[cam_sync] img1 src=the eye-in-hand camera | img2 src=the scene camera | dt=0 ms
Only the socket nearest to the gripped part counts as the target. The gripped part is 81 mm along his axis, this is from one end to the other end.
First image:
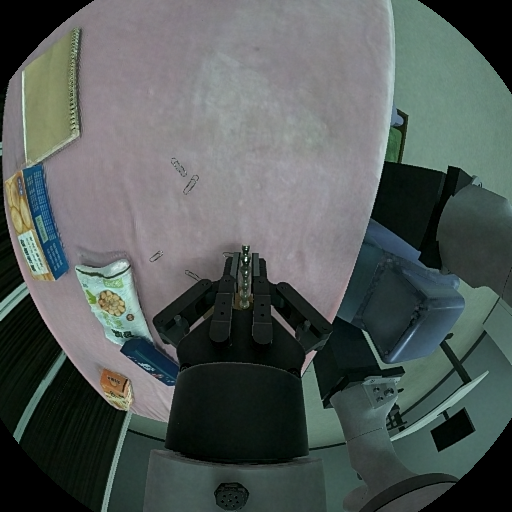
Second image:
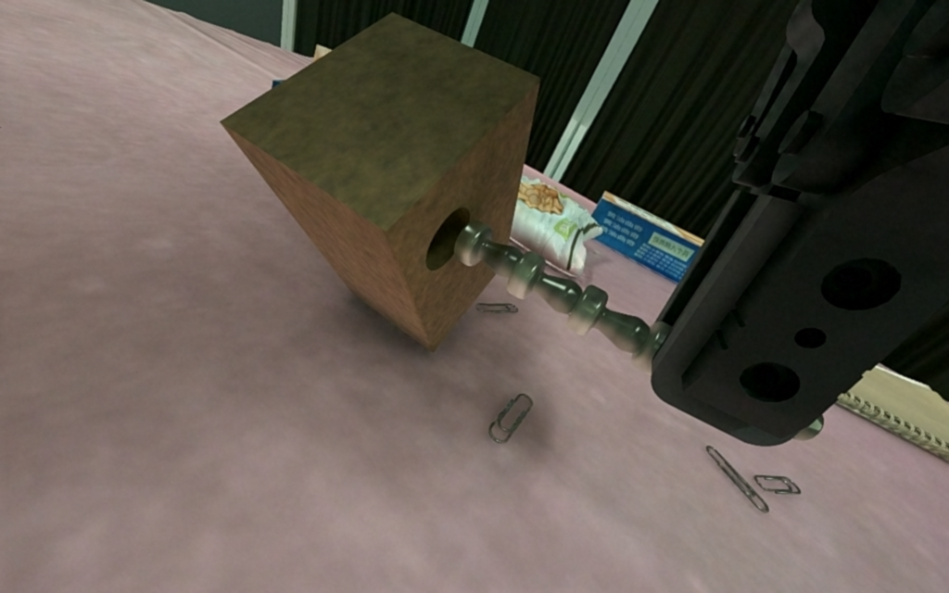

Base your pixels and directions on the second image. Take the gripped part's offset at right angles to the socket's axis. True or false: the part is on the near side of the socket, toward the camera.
False

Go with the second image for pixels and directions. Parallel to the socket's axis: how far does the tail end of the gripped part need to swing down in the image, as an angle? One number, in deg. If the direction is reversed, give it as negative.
3

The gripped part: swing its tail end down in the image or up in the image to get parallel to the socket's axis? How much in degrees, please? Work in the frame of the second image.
3 deg down

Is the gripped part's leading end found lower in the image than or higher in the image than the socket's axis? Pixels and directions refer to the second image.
higher

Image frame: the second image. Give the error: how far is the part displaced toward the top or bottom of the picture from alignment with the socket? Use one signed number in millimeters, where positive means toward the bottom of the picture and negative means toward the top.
-2 mm

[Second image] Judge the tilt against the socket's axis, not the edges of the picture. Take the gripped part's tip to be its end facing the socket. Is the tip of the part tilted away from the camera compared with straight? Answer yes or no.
yes

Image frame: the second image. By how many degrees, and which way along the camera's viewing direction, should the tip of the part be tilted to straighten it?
2° toward the camera
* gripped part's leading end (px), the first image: (244, 305)
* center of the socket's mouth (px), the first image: (248, 306)
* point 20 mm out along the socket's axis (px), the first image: (249, 293)
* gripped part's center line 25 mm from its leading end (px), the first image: (244, 289)
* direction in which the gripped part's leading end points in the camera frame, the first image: [-0.05, 0.86, 0.51]
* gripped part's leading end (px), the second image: (465, 238)
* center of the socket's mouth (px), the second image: (448, 240)
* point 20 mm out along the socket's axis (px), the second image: (516, 282)
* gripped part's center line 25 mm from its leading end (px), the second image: (550, 285)
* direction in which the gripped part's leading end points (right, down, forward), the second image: [-0.82, -0.49, 0.28]
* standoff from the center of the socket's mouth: 2 mm
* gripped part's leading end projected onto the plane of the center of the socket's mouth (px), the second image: (459, 235)
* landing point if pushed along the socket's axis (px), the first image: (244, 306)

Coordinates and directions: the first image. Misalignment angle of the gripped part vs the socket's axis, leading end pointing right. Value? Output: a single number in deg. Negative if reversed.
-1

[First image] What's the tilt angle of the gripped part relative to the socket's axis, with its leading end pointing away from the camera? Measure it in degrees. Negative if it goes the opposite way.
4

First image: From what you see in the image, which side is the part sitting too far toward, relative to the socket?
The left

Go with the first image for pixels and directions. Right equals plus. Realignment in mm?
5 mm
